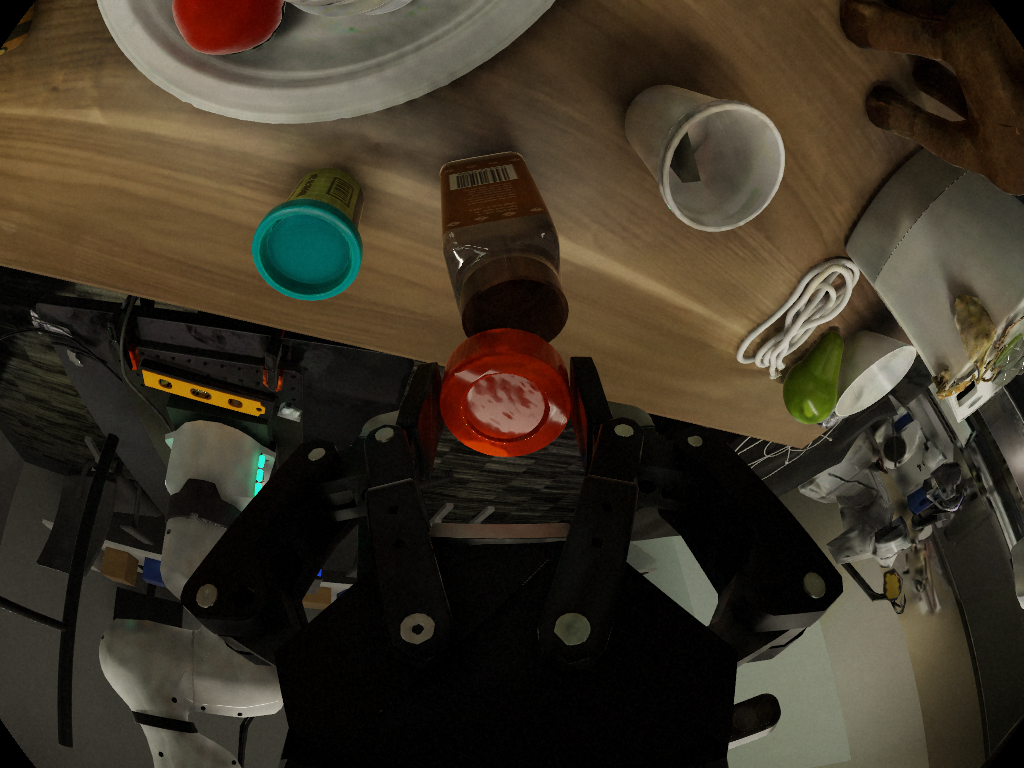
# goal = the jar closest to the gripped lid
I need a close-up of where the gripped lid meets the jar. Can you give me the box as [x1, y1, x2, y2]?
[340, 220, 590, 470]
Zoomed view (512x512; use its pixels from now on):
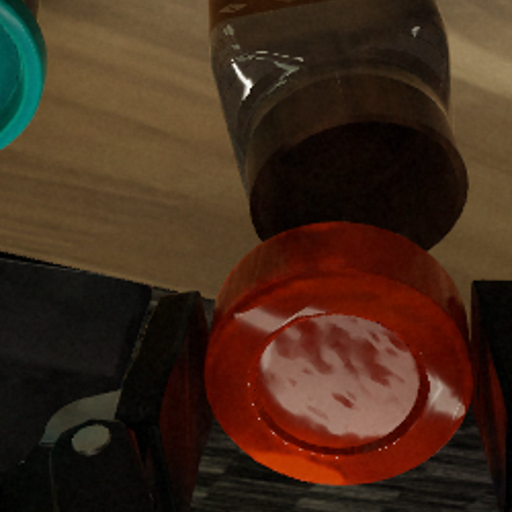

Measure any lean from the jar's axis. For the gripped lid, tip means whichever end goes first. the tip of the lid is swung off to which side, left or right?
right

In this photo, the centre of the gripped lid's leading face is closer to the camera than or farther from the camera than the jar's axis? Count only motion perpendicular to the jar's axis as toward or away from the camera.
Farther

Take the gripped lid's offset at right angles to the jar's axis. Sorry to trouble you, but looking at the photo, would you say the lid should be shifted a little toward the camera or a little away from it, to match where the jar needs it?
toward

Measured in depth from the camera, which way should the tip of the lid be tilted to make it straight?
Toward the camera
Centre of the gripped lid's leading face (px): [340, 335]
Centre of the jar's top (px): [361, 201]
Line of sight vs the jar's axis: 43.8 deg
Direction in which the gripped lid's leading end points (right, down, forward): [0.01, -0.54, 0.84]
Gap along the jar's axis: 13.2 mm
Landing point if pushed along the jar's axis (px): [330, 279]
